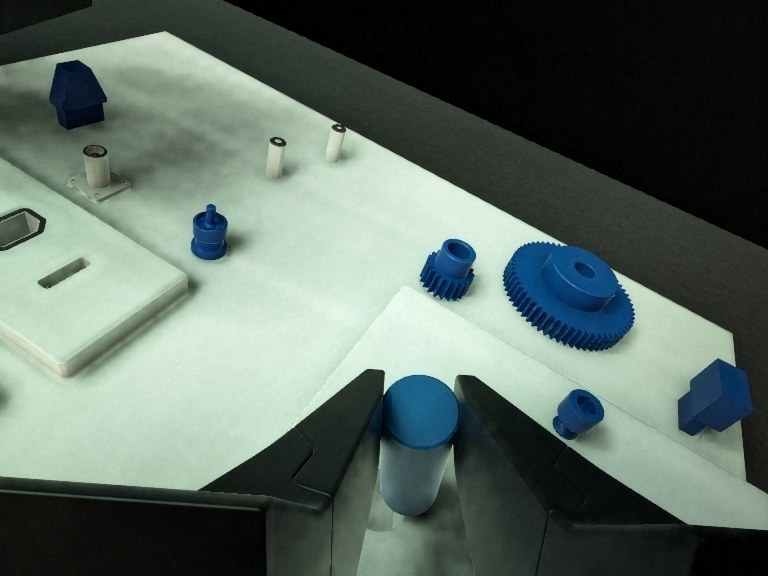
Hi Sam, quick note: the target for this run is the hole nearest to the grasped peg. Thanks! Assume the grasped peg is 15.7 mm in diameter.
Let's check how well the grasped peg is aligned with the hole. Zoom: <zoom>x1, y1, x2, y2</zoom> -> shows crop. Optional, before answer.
<zoom>210, 256, 530, 576</zoom>
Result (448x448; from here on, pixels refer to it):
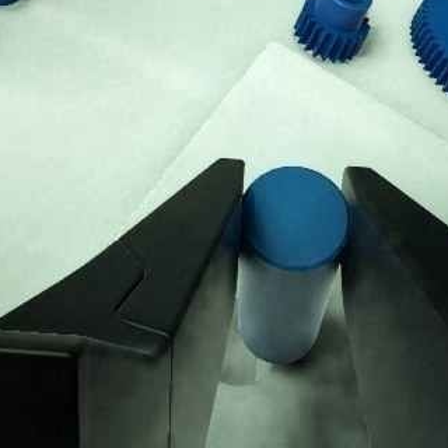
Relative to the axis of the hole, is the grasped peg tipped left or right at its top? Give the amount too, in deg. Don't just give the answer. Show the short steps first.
Lower end at (278, 321)
30 mm back along its center line: (287, 264)
If it were straight, that would be at (333, 246)
The difference has a component of 46.0 px left
At about 5.83 px/mm, that's 46.0 / 5.83 = 7.9 mm
Its top leans asin(7.9 / 30) = 15° that way, so its lower end points right
So: left, 15 deg
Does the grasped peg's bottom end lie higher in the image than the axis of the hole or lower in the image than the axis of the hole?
higher
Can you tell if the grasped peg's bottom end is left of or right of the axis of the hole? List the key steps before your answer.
Lower end at (278, 321), hole at (234, 338)
Gap along the axis ≈ 3.0 mm
Pushed straight in, it lands at (273, 328)
Its miss has a component of 39.0 px right
Scale that way ≈ 4.94 px/mm
Offset = 39.0 / 4.94 = 7.9 mm
So: right
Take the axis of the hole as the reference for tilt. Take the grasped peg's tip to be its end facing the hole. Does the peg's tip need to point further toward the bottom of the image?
Yes
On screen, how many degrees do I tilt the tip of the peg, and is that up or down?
7°, down
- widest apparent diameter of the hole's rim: 91 px
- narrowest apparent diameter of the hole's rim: 80 px
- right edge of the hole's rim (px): (276, 343)
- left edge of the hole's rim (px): (192, 333)
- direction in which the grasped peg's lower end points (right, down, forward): [-0.01, 0.62, 0.79]
